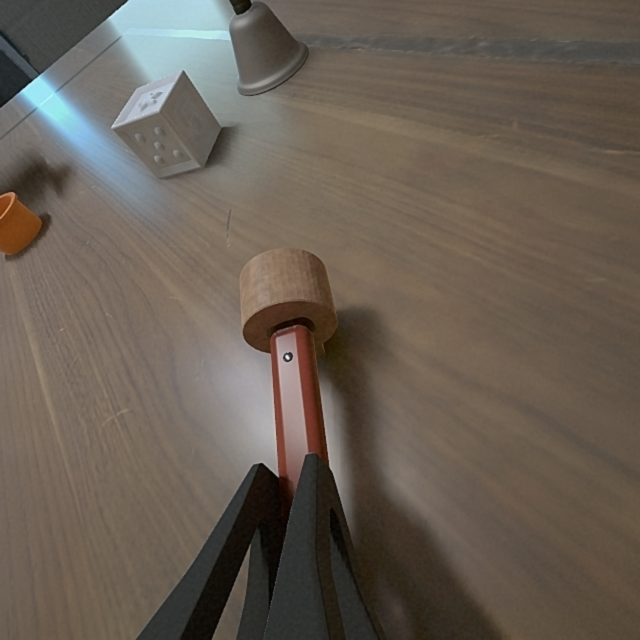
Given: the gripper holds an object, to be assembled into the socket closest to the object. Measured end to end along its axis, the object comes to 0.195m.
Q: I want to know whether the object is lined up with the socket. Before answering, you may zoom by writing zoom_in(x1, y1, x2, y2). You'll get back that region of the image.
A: zoom_in(180, 230, 440, 490)
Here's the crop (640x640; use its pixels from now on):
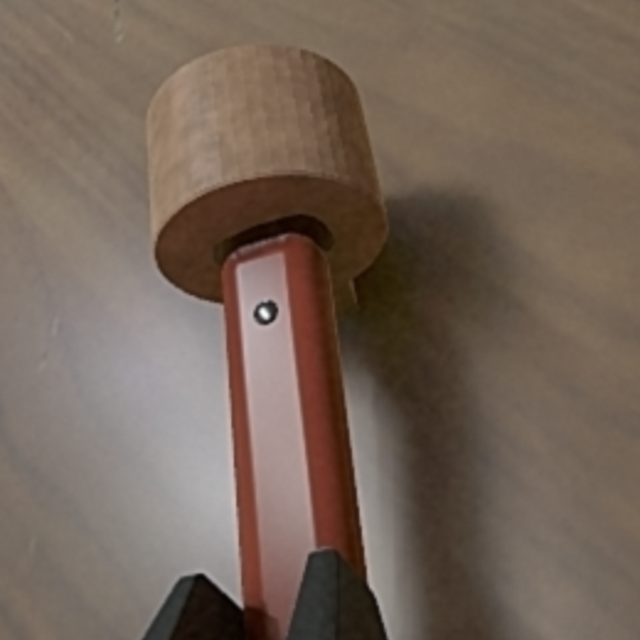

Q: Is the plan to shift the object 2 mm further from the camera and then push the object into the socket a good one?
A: No. Tilt the object's rear end 2° to the right and 7° nearer to the camera, pivoting on its leading end. Then make that move, and push it straight in.
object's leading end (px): (273, 245)
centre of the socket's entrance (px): (272, 247)
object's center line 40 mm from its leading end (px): (296, 489)
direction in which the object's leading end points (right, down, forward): [-0.12, -0.88, 0.46]
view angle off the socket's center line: 57°
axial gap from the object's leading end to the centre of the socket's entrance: 1 mm
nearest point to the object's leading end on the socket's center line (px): (273, 252)
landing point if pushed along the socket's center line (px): (272, 239)
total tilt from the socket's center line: 7°
